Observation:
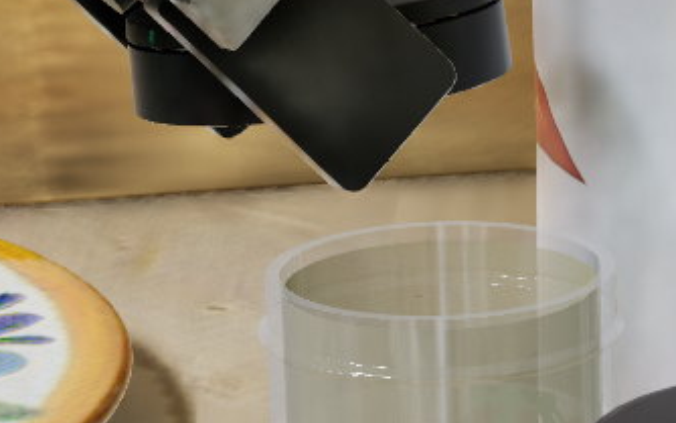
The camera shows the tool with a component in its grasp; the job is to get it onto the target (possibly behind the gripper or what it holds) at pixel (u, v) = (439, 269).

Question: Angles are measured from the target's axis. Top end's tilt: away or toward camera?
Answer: away

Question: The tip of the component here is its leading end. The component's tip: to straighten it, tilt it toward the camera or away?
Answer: Away, by 5.2°.

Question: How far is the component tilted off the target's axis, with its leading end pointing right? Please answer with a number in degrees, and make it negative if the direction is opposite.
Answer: 5.0

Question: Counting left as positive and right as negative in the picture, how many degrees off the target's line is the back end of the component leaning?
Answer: 5.0°

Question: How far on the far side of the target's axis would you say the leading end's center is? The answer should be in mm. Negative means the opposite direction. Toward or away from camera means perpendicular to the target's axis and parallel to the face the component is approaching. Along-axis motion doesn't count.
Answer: 21.2

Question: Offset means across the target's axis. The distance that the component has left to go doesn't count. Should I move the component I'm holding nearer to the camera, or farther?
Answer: I should move it nearer.
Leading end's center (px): (323, 88)
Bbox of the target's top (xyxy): [263, 221, 615, 320]
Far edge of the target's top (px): (436, 221)
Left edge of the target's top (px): (262, 275)
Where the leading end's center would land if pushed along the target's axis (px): (329, 229)
